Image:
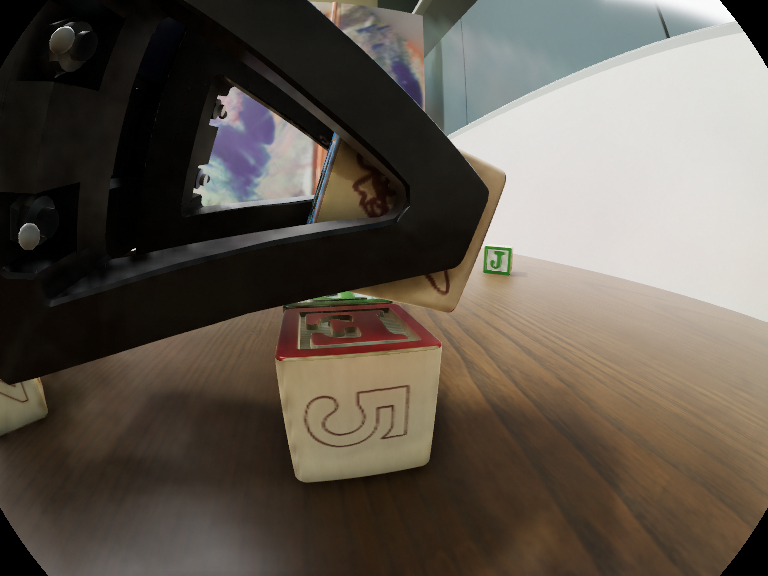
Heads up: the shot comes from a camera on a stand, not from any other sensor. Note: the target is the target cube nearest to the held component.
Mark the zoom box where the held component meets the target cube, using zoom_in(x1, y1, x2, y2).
zoom_in(240, 140, 540, 440)
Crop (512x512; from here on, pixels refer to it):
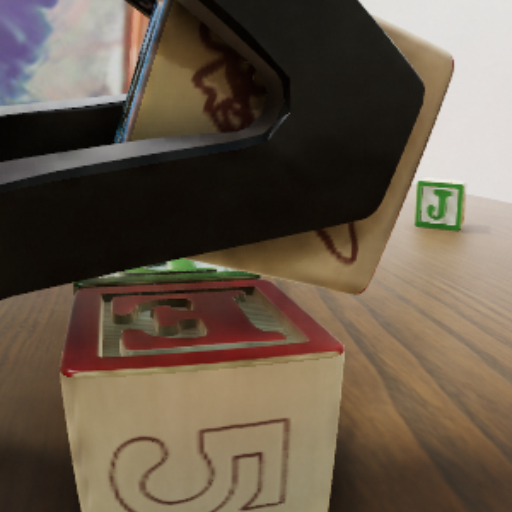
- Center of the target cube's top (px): [189, 314]
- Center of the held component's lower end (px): [216, 227]
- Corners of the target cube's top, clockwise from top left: [73, 286], [270, 276], [355, 349], [54, 374]
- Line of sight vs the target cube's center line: 71°
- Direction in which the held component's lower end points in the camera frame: [-0.31, 0.89, 0.32]
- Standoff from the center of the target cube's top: 10 mm
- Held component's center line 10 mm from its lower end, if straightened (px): [217, 148]
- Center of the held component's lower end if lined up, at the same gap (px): [188, 234]
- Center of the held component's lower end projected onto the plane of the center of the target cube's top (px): [216, 301]
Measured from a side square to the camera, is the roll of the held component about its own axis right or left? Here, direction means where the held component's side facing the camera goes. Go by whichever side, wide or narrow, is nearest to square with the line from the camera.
Right
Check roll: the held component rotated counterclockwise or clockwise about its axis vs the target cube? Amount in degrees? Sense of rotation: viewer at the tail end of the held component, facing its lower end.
0°
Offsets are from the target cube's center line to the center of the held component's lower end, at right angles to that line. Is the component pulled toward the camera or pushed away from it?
pushed
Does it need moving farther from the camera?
No.
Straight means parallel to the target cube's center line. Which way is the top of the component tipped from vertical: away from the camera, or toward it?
toward
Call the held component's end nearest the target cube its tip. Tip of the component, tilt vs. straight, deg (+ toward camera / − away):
-9°
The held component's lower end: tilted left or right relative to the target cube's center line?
Left
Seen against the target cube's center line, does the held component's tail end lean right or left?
Right
